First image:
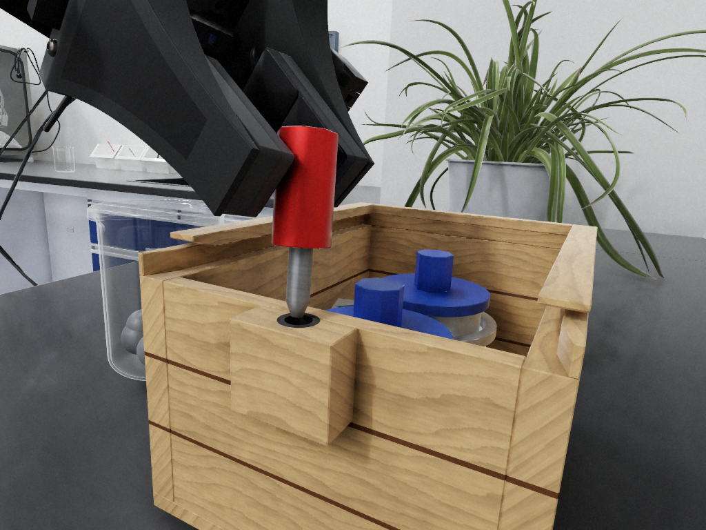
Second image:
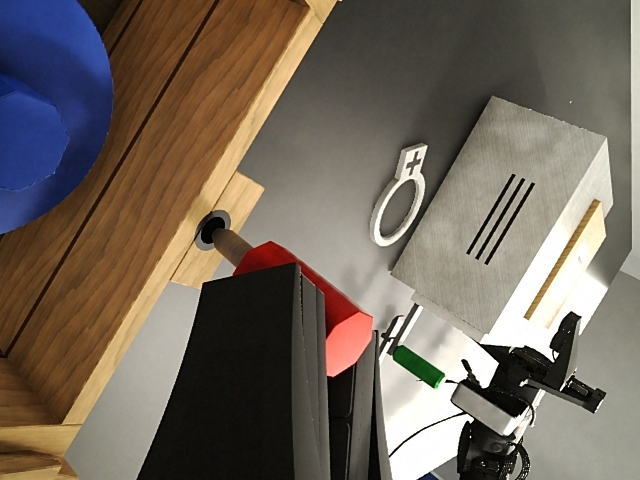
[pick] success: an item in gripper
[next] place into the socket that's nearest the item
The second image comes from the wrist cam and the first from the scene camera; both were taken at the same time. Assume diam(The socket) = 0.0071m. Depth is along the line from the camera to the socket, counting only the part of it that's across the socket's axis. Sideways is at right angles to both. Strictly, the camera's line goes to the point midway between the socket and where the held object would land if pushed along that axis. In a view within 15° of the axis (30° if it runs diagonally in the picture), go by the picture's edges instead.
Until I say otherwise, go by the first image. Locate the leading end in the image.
(296, 317)
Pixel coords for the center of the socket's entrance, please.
(298, 319)
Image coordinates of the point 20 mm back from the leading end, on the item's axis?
(301, 238)
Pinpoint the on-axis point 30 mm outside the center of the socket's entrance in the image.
(301, 201)
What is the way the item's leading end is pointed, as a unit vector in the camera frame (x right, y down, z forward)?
[-0.07, 0.99, 0.09]
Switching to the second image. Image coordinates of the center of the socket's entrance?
(213, 230)
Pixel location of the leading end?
(216, 233)
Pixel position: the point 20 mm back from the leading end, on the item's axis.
(265, 275)
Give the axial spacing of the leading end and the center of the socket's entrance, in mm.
0.9
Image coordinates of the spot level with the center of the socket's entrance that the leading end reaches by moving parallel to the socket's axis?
(214, 231)
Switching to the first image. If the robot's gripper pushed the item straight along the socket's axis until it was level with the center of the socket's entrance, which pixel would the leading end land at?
(296, 320)
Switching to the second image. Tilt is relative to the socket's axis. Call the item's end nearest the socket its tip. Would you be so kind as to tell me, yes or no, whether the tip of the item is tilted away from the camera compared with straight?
Yes
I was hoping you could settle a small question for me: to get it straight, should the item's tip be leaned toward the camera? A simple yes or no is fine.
Yes
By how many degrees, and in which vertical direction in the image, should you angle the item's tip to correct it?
4° down
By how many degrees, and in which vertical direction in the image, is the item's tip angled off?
4° up
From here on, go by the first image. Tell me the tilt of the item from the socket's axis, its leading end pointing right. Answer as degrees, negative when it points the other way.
-2
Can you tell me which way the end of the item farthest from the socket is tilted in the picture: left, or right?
Right
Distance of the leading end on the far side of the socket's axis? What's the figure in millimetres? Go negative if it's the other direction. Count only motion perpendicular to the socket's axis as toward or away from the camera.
-0.4
